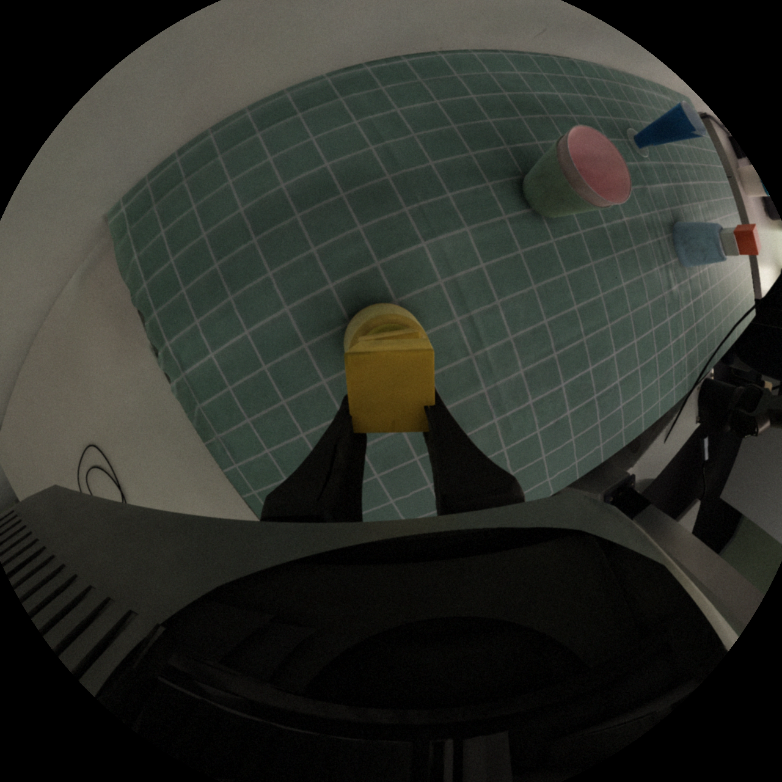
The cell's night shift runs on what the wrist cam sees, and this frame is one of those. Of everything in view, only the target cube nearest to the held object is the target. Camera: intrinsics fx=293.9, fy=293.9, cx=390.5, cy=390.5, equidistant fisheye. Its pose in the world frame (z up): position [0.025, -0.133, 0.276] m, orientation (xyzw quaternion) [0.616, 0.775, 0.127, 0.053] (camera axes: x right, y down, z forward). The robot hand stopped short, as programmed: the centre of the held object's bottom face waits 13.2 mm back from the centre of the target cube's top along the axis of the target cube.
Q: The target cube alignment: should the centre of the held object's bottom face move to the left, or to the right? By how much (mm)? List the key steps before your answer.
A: Leading end at (395, 372), target cube at (393, 367)
Gap along the axis ≈ 13.2 mm
Pushed straight on, it lands at (393, 367)
Its miss has a component of 0.3 px to the left
Scale that way ≈ 1.81 px/mm
Offset = 0.3 / 1.81 = 0.2 mm
=> 0.2 mm right
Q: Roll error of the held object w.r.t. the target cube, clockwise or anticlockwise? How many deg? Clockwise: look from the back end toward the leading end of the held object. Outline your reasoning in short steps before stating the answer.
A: Across its leading end, its midline runs from (361, 374) to (429, 371)
Matched to the target cube, that would run from (361, 377) to (429, 368)
So it's rolled about 6° clockwise
=> 6° clockwise
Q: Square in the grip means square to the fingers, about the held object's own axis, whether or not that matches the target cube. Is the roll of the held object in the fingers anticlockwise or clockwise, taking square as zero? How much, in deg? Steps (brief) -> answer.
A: Across its leading end, its midline runs from (361, 374) to (429, 371)
Square in the fingers, that would run from (361, 377) to (429, 368)
So it's rolled about 5° clockwise
=> 5° clockwise
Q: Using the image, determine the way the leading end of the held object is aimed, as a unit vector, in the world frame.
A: [-0.07, 0.13, -0.99]
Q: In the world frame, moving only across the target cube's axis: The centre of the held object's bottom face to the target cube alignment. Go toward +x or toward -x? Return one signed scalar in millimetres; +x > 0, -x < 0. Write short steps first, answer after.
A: Move to the right ≈ 0.1 mm, along [-0.24, 0.97, 0.00]
Move toward the bottom of the picture ≈ -0.5 mm, along [0.97, 0.24, 0.00]
x: 0.1 × -0.24 + -0.5 × 0.97 = -0.5 mm
=> -0.5
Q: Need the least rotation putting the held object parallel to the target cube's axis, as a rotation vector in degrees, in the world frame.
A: [-7, -4, 0]
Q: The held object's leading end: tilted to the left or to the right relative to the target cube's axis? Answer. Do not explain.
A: right
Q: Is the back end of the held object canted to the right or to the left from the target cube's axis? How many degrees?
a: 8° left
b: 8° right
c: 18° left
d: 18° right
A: a
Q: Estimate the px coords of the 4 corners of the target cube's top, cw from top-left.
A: (356, 341), (420, 331), (428, 391), (367, 402)
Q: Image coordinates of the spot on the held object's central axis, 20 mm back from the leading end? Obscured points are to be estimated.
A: (392, 383)
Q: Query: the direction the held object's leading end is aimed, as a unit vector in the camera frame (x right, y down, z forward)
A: [0.07, -0.30, 0.95]
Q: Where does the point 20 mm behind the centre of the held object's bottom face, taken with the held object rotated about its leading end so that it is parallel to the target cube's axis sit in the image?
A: (399, 382)
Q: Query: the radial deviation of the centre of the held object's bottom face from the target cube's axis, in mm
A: 0.6
